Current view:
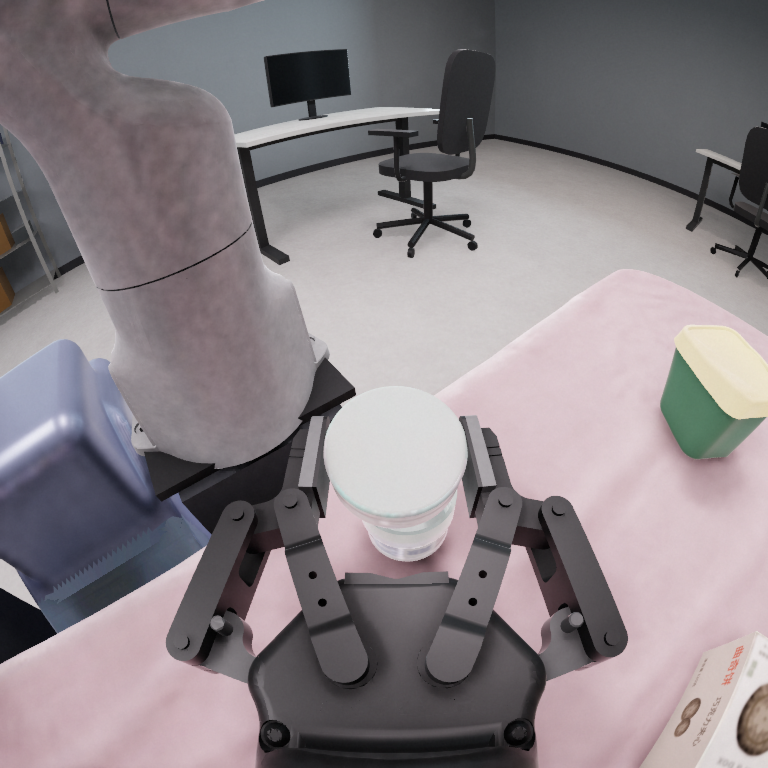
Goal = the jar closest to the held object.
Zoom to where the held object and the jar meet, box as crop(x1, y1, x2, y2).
crop(250, 370, 530, 650)
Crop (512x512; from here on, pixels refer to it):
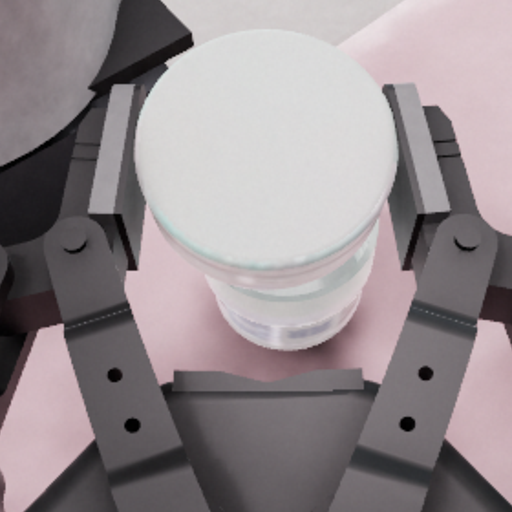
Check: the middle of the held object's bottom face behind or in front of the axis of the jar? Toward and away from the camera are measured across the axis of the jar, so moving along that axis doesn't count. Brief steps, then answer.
Leading end at x=265, y=173, jar at x=286, y=217
Gap along the axis ≈ 32.8 mm
Pushed straight on, it lands at x=270, y=241
Its miss has a component of 22.6 px toward the viewer
Scale that way ≈ 3.17 px/mm
Offset = 22.6 / 3.17 = 7.1 mm
Answer: In front
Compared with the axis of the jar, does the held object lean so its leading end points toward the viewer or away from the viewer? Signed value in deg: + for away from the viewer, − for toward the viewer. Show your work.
If it were straight, the held object would be seen about 34° from end-on
It's seen about 22° from end-on
Its back end leans 34 - 22 = 12° toward the viewer, so its leading end points away from the viewer
Answer: 12
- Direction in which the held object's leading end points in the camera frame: [0.02, 0.56, 0.83]
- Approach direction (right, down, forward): [0.06, 0.72, 0.70]
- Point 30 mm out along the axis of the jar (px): x=284, y=154
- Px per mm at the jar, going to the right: 3.7
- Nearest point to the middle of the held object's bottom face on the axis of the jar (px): x=284, y=147
